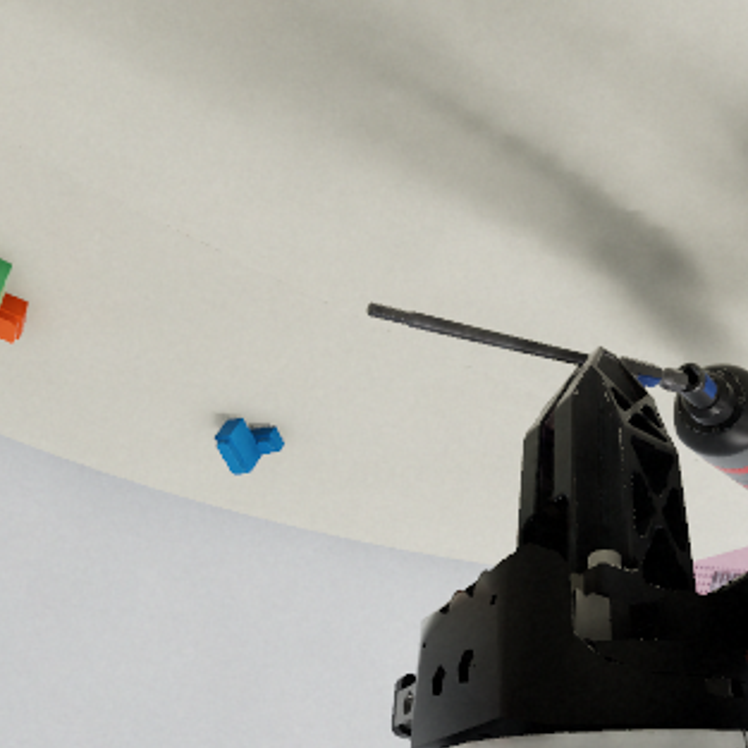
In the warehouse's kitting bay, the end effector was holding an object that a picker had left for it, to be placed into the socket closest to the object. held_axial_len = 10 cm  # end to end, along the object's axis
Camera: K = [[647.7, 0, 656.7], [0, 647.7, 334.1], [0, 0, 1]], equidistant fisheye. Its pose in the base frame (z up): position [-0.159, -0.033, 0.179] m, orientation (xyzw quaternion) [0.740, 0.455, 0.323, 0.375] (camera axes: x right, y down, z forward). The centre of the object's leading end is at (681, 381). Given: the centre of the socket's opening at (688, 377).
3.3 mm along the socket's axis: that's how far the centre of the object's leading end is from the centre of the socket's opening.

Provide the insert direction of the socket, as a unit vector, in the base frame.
[1.00, 0.00, -0.04]
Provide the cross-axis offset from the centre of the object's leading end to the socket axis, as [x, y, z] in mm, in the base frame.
[-0.1, 1.5, -2.3]
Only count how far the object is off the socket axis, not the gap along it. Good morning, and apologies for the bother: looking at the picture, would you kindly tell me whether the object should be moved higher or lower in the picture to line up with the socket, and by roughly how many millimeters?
Higher, by 2 mm
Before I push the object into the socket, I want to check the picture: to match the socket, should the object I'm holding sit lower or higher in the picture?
higher
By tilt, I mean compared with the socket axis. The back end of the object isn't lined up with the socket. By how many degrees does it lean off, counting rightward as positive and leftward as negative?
-20°
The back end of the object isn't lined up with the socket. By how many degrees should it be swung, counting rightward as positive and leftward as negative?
+20°
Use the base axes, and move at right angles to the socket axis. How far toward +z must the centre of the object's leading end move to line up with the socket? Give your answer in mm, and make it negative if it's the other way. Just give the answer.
-2
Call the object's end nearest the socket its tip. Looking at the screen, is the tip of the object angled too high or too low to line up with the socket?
Too high
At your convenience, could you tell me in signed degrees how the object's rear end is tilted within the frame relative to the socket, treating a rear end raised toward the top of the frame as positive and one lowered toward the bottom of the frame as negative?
-7°
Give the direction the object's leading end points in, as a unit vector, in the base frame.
[0.93, 0.36, -0.11]
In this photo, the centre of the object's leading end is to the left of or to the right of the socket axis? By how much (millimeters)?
left, 1 mm
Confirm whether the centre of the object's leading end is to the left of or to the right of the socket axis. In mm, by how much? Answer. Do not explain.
left, 1 mm
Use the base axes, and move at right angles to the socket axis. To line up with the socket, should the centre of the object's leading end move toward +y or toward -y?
+y
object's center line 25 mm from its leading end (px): (623, 368)
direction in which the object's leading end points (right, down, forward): [0.66, 0.20, 0.72]
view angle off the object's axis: 41°
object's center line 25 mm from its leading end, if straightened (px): (650, 351)
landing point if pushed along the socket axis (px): (684, 385)
